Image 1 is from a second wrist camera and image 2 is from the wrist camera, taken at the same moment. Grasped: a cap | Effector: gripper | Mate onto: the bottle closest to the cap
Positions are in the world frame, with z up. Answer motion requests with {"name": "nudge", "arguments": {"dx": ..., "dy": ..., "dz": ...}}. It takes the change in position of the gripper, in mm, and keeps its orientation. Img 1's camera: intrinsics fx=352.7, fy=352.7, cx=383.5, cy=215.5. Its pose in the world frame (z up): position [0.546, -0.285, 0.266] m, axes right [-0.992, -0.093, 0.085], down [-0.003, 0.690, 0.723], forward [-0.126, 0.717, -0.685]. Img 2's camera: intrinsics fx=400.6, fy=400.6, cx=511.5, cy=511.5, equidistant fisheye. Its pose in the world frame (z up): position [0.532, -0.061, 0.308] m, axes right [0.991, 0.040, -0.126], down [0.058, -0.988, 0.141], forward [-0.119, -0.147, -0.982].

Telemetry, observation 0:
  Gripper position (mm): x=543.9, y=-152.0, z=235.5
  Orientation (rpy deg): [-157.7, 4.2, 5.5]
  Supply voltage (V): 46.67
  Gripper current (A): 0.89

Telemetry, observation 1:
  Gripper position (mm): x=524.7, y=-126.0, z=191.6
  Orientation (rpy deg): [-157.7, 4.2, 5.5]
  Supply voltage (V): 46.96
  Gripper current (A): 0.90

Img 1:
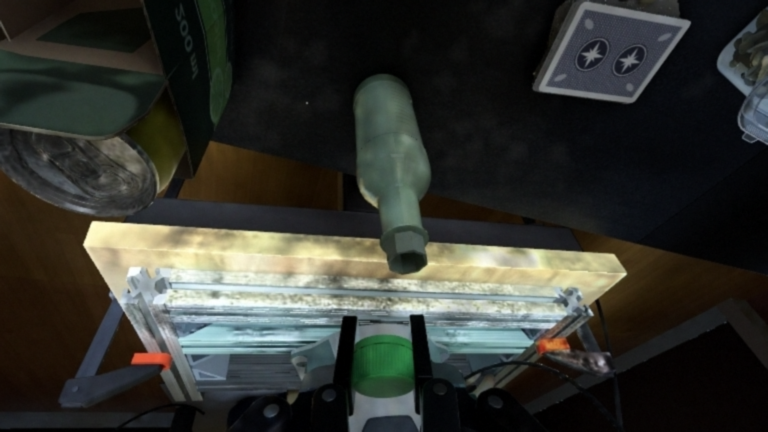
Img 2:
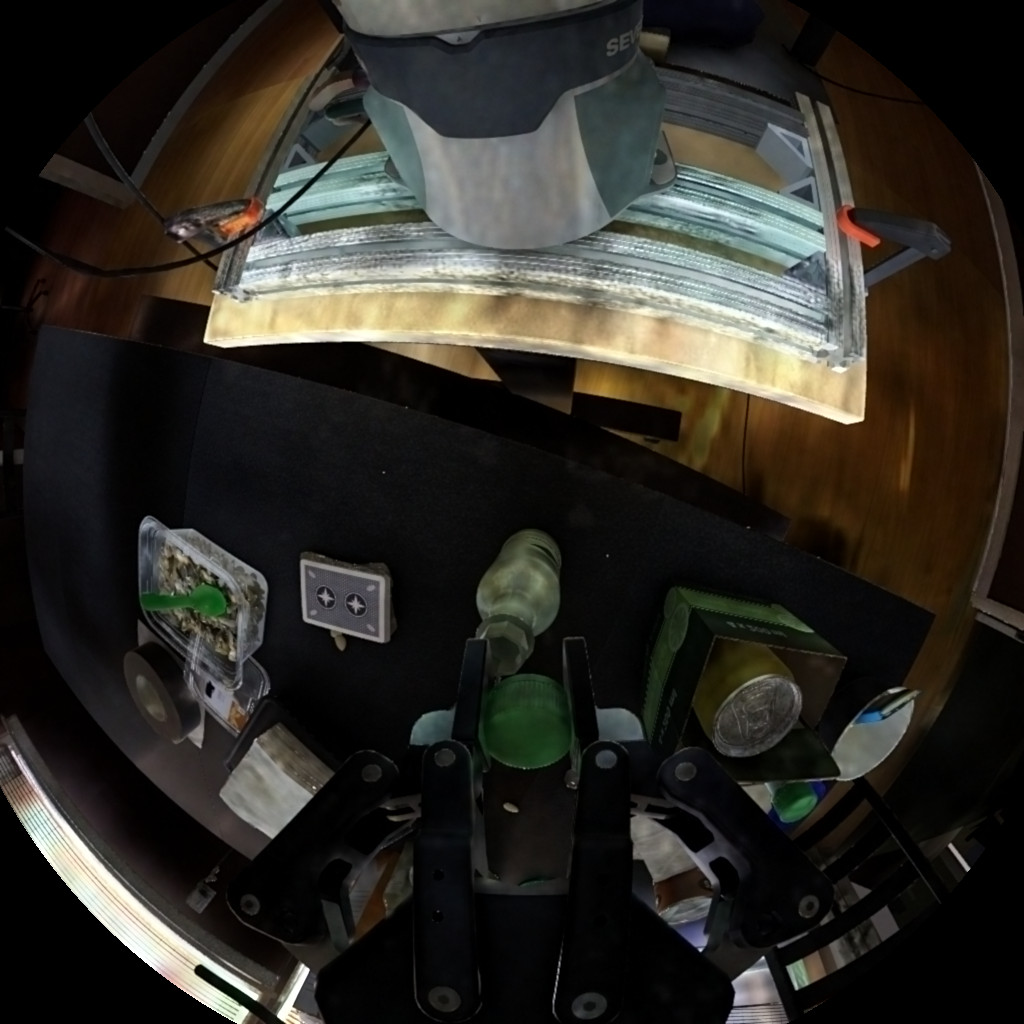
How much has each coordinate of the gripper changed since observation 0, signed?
x=-19.2, y=26.0, z=-43.9

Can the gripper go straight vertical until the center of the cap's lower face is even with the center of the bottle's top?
{"name": "nudge", "arguments": {"dx": 0.0, "dy": 0.0, "dz": -41.2}}
